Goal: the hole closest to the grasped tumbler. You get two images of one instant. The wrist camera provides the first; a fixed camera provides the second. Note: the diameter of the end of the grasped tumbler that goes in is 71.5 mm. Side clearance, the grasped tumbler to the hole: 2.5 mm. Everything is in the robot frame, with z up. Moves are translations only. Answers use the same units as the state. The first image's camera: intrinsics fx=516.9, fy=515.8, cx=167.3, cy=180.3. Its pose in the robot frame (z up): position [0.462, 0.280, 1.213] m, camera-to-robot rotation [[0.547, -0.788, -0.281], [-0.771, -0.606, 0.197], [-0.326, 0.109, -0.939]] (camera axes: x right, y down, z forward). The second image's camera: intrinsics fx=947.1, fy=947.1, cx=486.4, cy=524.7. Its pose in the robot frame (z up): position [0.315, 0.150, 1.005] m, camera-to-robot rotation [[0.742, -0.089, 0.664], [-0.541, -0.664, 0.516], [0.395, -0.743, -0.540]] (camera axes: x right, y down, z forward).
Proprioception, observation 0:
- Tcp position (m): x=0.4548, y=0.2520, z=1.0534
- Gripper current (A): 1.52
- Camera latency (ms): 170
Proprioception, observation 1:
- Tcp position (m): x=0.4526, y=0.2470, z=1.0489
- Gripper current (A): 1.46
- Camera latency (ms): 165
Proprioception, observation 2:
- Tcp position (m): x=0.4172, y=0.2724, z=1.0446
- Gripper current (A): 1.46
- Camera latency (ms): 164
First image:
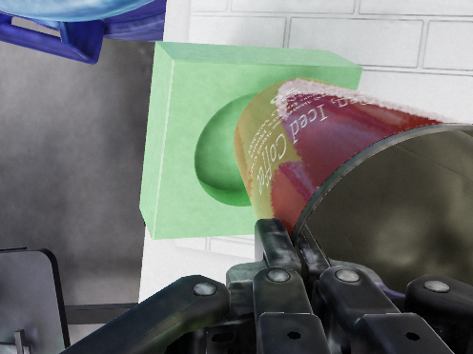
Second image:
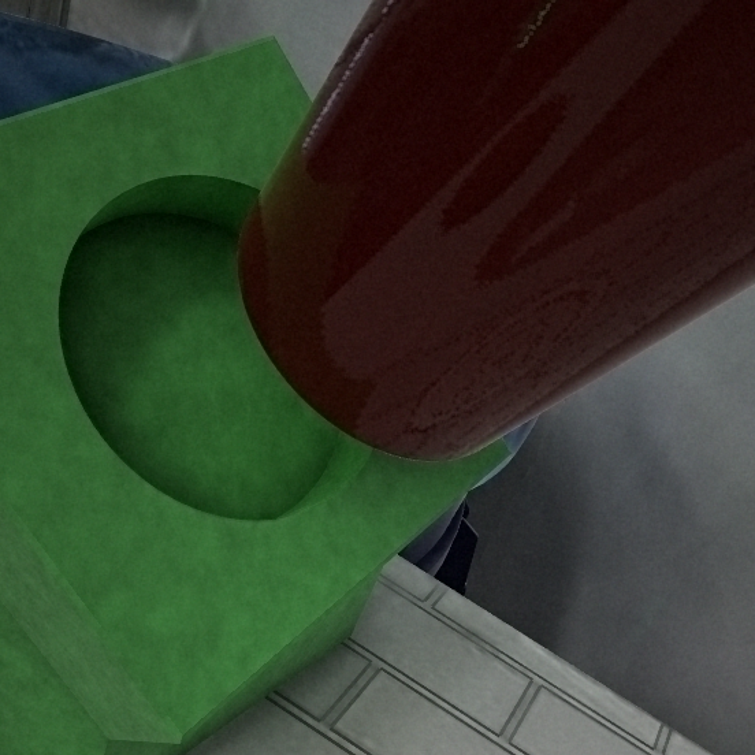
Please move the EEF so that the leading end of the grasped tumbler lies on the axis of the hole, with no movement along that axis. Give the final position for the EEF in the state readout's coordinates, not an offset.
x=0.3959, y=0.2725, z=1.0447
